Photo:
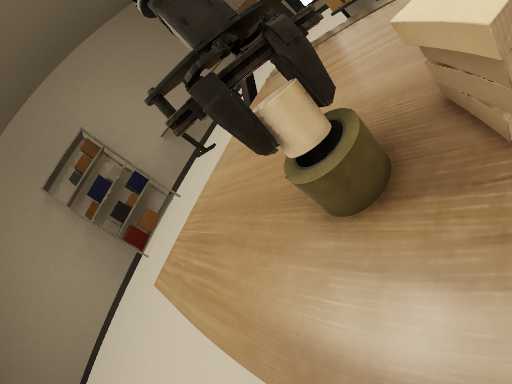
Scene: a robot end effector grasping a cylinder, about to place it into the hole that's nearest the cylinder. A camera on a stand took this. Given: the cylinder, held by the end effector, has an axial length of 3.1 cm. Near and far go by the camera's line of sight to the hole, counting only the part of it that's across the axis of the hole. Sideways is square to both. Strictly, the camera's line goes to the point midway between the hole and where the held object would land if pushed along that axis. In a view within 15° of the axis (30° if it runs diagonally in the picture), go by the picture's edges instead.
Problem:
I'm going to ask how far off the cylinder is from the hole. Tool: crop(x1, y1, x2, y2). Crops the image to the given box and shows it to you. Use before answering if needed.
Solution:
crop(230, 60, 360, 190)
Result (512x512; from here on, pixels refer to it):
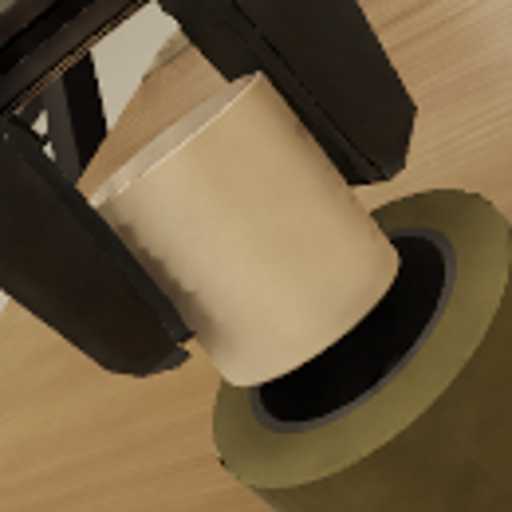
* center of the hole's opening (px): [348, 325]
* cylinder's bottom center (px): [312, 316]
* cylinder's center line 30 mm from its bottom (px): [174, 143]
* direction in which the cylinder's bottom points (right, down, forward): [0.64, 0.69, 0.33]
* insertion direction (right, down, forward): [0.73, 0.53, 0.43]
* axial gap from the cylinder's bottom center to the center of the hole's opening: 0.42 cm
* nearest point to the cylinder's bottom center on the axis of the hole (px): [328, 306]
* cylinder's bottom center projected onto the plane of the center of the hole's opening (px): [331, 335]
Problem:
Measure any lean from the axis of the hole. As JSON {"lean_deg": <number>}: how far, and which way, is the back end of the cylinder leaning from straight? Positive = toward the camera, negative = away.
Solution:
{"lean_deg": -9}
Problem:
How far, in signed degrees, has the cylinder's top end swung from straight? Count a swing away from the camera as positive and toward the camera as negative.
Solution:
+9°
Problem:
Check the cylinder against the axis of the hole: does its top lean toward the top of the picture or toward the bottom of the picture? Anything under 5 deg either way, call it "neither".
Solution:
up
